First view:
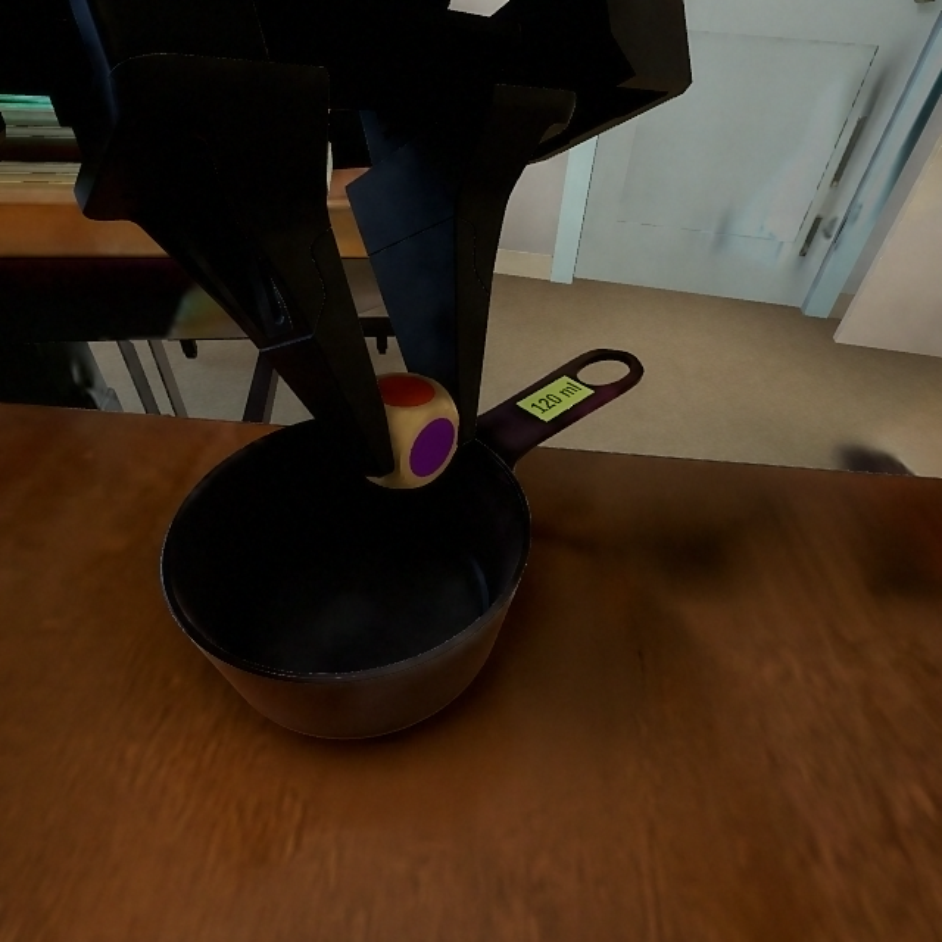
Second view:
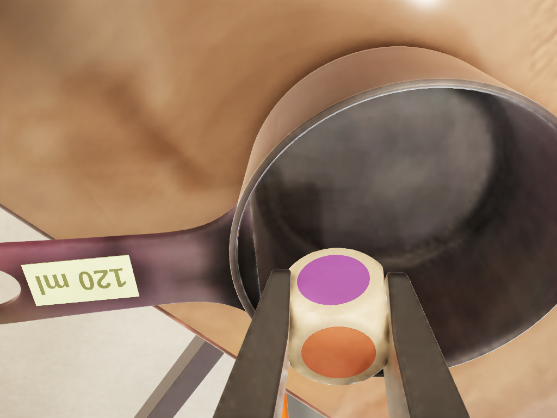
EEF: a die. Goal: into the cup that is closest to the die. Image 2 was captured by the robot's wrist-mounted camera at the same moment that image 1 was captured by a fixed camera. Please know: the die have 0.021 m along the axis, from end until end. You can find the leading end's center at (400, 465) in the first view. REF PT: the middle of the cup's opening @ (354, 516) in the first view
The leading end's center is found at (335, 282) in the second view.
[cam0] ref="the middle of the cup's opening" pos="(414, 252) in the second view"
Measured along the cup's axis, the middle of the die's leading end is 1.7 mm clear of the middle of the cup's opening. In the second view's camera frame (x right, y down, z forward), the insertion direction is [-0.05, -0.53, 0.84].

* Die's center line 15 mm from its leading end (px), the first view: (401, 414)
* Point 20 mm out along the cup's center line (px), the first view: (347, 450)
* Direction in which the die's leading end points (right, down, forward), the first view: [-0.09, 0.81, 0.58]
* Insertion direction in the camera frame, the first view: [-0.05, 0.74, 0.67]
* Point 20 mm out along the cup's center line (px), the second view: (438, 311)
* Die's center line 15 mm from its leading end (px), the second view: (337, 330)
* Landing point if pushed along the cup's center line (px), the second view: (335, 277)
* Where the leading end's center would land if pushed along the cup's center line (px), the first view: (400, 470)
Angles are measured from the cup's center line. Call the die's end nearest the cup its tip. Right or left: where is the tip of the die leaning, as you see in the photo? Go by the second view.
right
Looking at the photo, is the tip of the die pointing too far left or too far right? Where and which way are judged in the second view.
It's pointing too far right.
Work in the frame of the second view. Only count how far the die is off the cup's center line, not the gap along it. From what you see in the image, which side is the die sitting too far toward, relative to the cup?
The left
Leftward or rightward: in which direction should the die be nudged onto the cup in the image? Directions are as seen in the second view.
Rightward
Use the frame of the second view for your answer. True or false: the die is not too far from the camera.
False
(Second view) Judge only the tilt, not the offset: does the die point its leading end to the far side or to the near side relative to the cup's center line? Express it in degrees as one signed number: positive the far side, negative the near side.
-1.1
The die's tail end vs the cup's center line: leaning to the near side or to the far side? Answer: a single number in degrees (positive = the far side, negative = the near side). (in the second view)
1.1
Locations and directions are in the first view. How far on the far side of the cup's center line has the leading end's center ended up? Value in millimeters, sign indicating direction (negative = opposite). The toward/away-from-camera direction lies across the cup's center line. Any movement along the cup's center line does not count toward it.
14.8
